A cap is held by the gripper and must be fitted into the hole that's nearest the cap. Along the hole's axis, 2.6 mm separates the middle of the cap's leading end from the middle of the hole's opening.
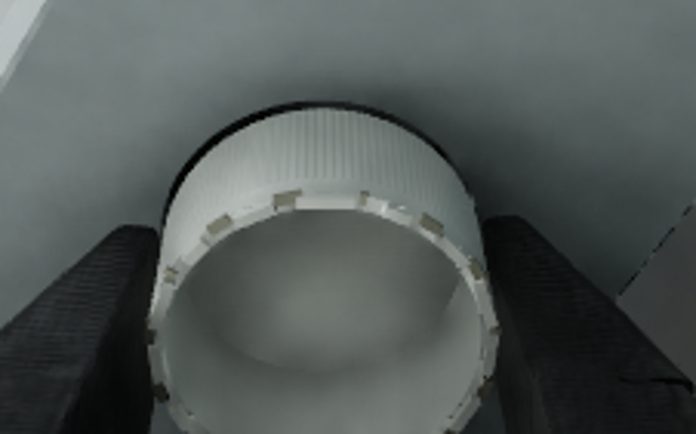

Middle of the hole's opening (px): (320, 242)
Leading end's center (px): (322, 241)
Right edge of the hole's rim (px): (478, 239)
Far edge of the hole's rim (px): (322, 371)
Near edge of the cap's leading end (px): (321, 102)
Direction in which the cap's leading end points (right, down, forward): [-0.09, -0.46, 0.88]
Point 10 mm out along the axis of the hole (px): (321, 298)
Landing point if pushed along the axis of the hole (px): (322, 227)
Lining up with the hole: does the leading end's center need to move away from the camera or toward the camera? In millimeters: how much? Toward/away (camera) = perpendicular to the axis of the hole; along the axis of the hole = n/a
Away, 1.6 mm
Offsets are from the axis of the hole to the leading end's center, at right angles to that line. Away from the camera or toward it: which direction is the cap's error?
Toward the camera.
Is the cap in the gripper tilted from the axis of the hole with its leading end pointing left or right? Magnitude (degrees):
0°
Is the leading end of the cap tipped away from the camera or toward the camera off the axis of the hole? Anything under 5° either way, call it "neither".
neither
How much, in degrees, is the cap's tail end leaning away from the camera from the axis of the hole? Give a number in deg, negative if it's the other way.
-1
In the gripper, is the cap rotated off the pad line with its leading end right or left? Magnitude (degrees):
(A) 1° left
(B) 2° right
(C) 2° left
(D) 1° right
C
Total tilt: 1°
